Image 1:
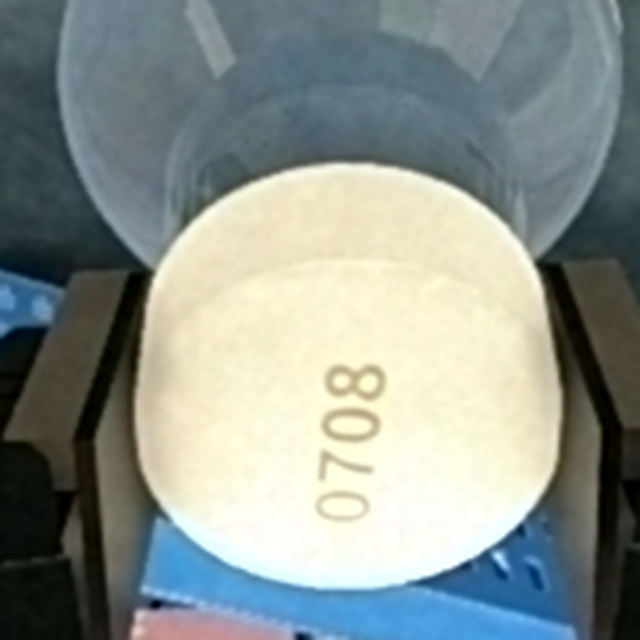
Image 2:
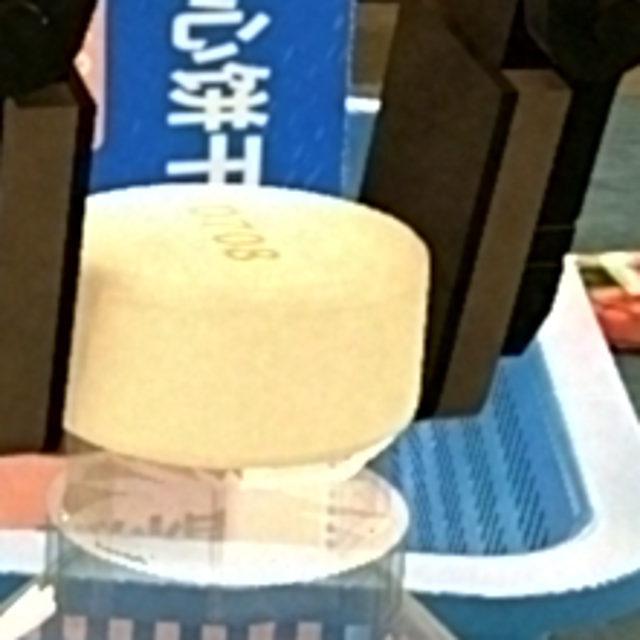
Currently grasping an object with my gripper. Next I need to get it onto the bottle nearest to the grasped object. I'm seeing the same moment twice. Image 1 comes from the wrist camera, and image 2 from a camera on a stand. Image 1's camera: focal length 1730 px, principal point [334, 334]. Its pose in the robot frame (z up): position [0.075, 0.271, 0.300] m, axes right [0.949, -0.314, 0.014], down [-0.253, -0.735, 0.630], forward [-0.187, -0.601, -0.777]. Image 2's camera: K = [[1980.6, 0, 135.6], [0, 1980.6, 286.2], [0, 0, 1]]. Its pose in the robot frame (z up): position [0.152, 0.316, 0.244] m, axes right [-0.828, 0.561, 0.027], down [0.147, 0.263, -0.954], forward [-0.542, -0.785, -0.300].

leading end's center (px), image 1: [346, 323]
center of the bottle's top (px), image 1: [346, 291]
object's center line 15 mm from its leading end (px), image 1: [348, 434]
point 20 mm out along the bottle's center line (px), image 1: [351, 441]
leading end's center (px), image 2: [223, 400]
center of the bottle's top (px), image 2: [230, 425]
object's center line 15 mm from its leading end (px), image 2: [231, 247]
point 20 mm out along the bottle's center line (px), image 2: [239, 218]
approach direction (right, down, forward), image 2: [-0.03, 0.95, 0.30]
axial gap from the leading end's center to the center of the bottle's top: 1.6 mm
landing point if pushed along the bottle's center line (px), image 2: [223, 416]
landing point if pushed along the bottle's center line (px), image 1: [345, 312]
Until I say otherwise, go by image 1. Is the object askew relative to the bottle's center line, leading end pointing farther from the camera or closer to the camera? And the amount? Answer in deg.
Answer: 0°
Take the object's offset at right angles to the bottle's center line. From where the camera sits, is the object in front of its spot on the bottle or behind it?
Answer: behind
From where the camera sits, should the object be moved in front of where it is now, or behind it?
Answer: in front
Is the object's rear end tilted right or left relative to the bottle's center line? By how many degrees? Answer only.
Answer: 0°
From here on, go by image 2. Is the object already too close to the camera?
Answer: No
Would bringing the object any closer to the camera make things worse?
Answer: No
